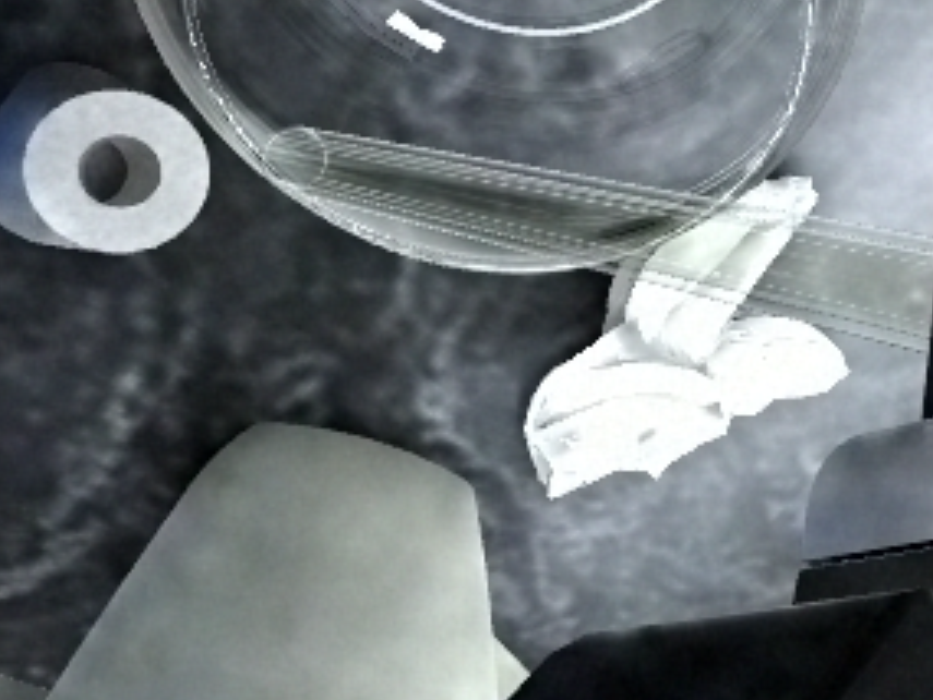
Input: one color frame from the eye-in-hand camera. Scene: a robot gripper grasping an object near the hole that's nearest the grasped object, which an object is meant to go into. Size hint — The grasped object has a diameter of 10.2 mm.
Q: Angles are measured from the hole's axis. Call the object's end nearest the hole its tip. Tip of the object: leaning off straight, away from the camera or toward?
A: Away

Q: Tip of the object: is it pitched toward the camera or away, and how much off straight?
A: Away, 3°

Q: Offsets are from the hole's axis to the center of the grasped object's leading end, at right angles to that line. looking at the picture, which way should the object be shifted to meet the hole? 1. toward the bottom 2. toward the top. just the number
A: 1

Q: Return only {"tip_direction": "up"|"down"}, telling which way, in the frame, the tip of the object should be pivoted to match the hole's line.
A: {"tip_direction": "down"}

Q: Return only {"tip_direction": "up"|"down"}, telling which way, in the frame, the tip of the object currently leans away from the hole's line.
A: {"tip_direction": "up"}
